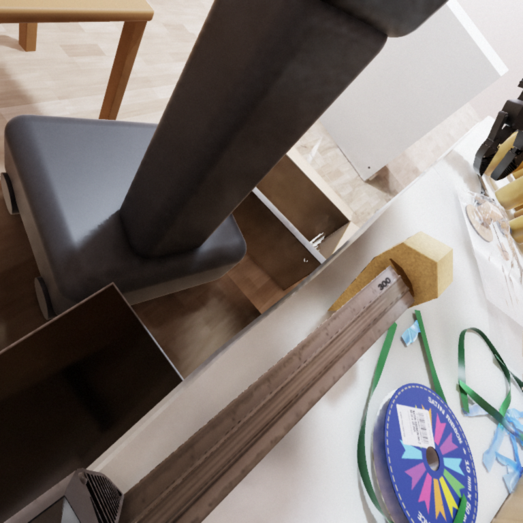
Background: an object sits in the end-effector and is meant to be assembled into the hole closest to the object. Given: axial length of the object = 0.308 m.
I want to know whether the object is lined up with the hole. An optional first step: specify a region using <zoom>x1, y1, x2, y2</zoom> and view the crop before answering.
<zoom>300, 240, 480, 420</zoom>
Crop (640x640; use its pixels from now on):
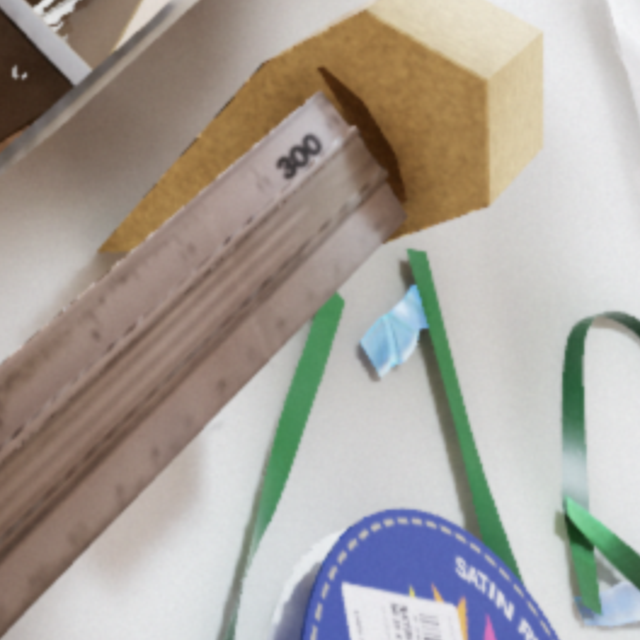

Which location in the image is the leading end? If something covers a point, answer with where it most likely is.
x=366, y=152

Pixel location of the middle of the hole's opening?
x=369, y=131

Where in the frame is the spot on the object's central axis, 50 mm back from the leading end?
x=228, y=283

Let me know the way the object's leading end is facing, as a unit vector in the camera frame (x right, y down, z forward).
[0.73, -0.46, 0.51]

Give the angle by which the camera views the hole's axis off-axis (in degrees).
29 deg

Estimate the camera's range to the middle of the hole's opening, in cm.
27.3 cm

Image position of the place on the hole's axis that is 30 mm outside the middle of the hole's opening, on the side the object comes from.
x=307, y=181

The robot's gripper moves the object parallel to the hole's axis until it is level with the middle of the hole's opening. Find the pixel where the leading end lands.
x=375, y=145

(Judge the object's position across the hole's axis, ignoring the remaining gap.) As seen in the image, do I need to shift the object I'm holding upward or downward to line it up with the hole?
upward

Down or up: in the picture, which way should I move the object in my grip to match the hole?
up

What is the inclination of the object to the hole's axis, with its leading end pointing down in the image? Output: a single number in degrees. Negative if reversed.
-13

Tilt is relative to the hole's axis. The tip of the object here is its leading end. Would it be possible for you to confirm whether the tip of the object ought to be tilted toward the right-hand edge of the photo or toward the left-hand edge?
It ought to be tilted toward the left-hand edge.

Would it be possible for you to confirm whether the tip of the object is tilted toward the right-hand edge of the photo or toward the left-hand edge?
It is tilted toward the right-hand edge.

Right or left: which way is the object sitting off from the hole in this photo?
right

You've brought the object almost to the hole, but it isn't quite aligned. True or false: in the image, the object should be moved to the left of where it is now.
True

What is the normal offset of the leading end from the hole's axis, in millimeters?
3.1 mm
